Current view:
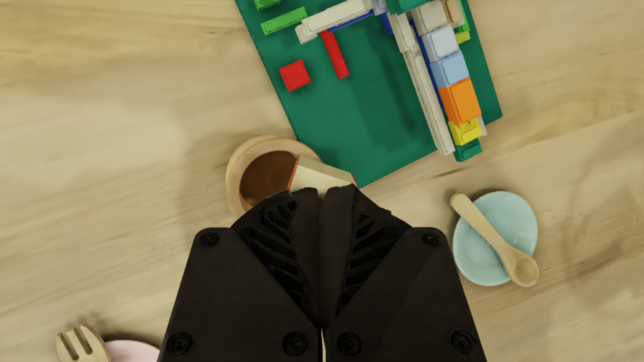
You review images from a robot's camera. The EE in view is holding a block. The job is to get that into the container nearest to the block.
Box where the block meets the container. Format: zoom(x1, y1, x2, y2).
zoom(190, 50, 450, 310)
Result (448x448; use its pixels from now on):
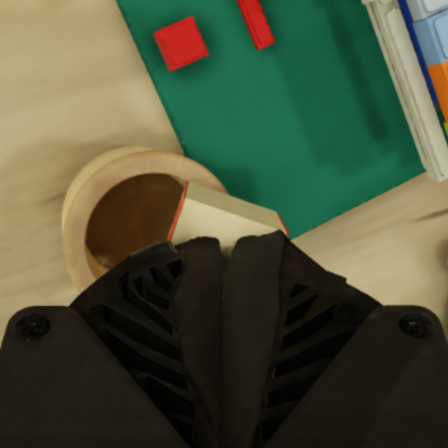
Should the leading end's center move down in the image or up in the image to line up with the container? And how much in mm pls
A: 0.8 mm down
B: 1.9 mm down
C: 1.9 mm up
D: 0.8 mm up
B
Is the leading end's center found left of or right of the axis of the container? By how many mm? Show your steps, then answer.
Leading end at (217, 239), container at (154, 241)
Gap along the axis ≈ 13.1 mm
Pushed straight in, it lands at (208, 233)
Its miss has a component of 54.0 px right
Scale that way ≈ 3.0 px/mm
Offset = 54.0 / 3.0 = 18.0 mm
Final answer: 18.0 mm right
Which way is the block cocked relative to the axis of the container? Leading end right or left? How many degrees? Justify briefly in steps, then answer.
Leading end at (217, 239)
10 mm back along its center line: (218, 247)
If it were straight, that would be at (225, 245)
The difference has a component of 7.2 px left
At about 3.26 px/mm, that's 7.2 / 3.26 = 2.2 mm
Its back end leans asin(2.2 / 10) = 13° that way, so its leading end points right
Final answer: 13 degrees right
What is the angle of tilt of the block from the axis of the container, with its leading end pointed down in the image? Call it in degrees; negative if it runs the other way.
-4
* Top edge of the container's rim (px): (153, 172)
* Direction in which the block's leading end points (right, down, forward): [-0.02, -0.21, 0.98]
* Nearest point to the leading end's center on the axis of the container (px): (160, 248)
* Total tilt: 13 degrees
